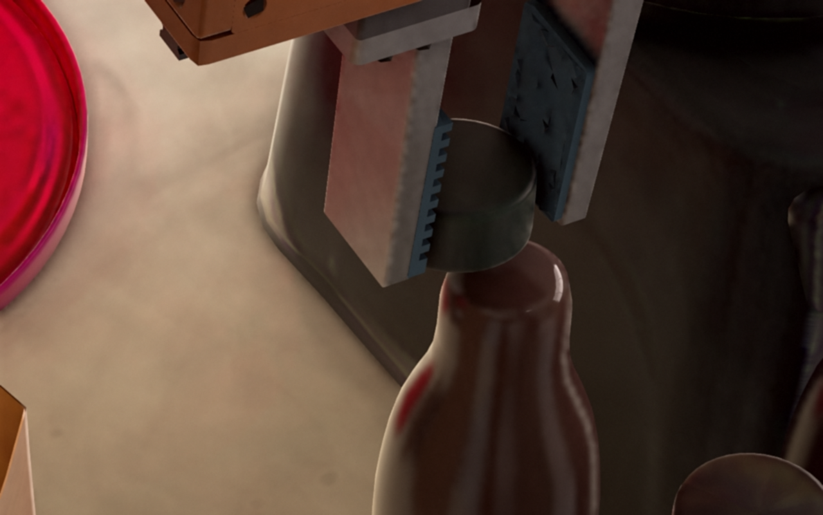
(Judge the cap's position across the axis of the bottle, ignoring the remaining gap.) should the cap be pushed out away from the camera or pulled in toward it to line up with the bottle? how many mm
pushed out away from the camera, 1.0 mm

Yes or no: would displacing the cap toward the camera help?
No

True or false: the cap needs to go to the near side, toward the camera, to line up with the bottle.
False

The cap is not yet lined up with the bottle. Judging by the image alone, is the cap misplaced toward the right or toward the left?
Toward the left

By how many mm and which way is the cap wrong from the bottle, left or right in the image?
12.0 mm left

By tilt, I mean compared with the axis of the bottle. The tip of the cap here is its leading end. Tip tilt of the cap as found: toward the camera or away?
As found, the tip is tilted 5° toward the camera.

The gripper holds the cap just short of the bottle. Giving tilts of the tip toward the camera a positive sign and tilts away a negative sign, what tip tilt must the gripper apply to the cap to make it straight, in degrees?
-5°

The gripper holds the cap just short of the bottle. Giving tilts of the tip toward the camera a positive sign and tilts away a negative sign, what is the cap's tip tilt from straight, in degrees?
+5°
